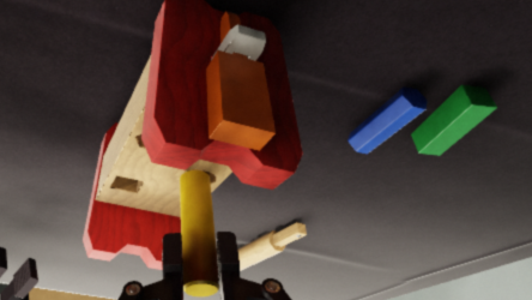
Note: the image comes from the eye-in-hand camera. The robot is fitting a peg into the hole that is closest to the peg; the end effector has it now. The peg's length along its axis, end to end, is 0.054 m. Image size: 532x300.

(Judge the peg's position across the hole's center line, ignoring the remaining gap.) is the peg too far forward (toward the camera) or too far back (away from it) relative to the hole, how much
too far forward, 4 mm
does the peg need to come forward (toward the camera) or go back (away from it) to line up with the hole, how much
back, 4 mm
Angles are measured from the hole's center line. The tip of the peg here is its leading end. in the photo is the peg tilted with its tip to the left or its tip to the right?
left
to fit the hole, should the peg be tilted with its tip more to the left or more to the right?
right
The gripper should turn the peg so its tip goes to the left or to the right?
So the tip goes to the right.
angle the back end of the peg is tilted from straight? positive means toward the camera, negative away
+7°
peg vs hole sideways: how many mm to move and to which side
3 mm, right
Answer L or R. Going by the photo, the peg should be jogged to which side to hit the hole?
R
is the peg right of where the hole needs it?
no
